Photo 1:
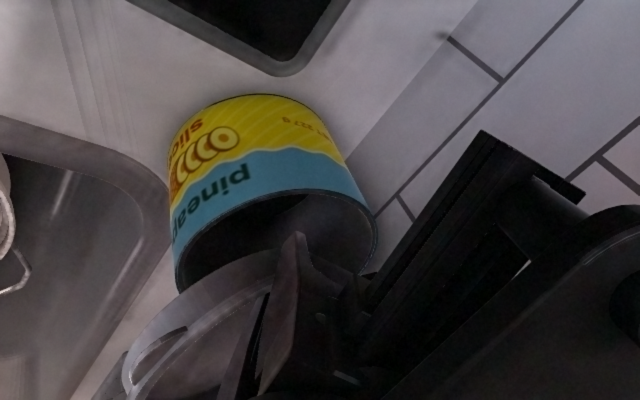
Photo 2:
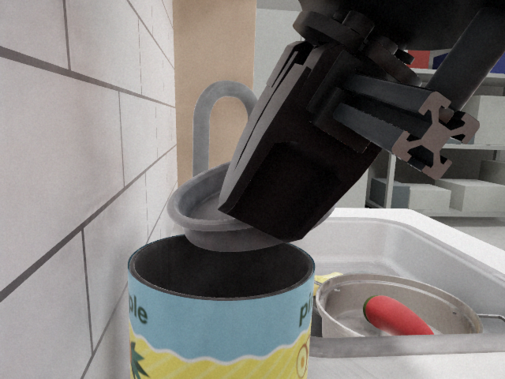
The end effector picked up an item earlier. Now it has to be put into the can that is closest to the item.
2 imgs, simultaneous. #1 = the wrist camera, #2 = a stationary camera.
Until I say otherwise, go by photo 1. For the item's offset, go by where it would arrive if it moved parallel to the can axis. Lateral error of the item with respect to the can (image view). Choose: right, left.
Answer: Left

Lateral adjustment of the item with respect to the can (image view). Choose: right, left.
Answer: Right

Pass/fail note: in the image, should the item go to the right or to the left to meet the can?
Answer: To the right

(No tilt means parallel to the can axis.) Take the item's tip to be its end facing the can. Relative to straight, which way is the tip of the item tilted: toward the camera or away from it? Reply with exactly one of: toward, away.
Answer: toward

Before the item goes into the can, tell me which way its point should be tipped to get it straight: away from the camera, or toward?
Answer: Away

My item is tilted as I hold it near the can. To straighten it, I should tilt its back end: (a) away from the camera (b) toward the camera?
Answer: b

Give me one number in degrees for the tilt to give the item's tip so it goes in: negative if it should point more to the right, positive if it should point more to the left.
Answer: -19°
